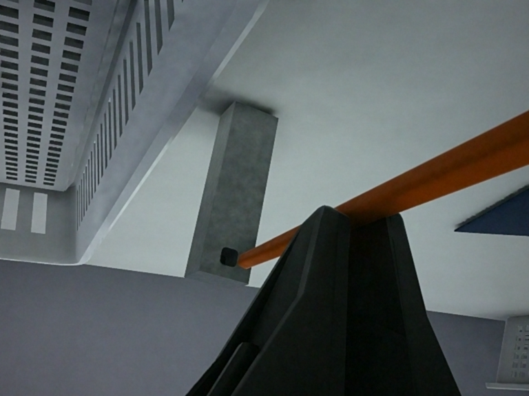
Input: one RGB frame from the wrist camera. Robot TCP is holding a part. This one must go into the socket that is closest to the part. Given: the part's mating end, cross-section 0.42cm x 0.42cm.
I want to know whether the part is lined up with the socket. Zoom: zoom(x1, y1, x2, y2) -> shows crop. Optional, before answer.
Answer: zoom(180, 200, 290, 310)
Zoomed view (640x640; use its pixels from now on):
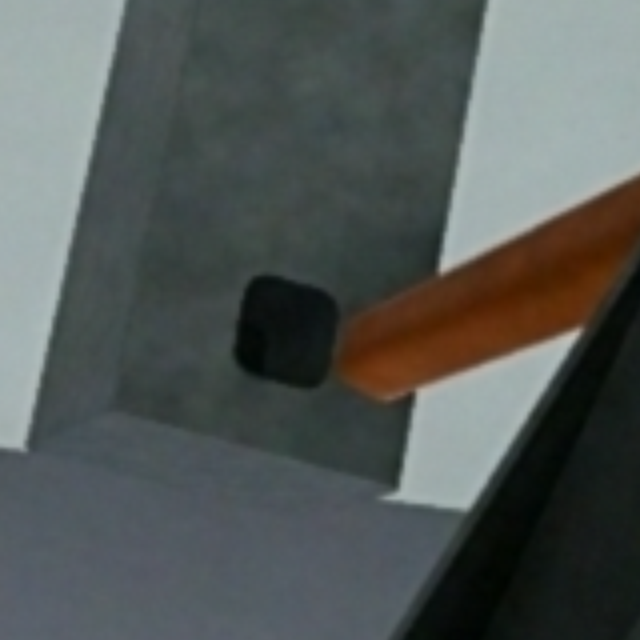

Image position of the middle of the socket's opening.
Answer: (286, 331)

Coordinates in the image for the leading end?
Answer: (370, 359)

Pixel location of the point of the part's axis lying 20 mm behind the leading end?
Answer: (539, 285)

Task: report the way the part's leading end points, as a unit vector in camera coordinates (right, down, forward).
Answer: [-0.44, 0.28, 0.85]

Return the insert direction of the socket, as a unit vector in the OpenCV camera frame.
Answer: [-0.44, 0.26, 0.86]

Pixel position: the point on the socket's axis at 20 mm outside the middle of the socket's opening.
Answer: (432, 268)

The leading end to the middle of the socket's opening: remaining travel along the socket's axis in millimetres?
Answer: 13.3 mm

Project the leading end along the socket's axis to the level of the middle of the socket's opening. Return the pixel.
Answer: (276, 395)

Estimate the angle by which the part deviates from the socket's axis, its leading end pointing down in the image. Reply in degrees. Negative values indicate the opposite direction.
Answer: 1

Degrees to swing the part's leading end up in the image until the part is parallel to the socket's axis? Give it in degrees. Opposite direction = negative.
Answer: 1

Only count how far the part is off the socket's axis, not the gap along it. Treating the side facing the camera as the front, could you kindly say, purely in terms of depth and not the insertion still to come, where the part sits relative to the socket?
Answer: In front of it

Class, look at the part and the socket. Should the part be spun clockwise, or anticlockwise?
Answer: anticlockwise

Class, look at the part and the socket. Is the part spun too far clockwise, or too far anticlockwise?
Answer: clockwise

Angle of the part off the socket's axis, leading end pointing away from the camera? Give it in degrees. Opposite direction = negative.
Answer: -1
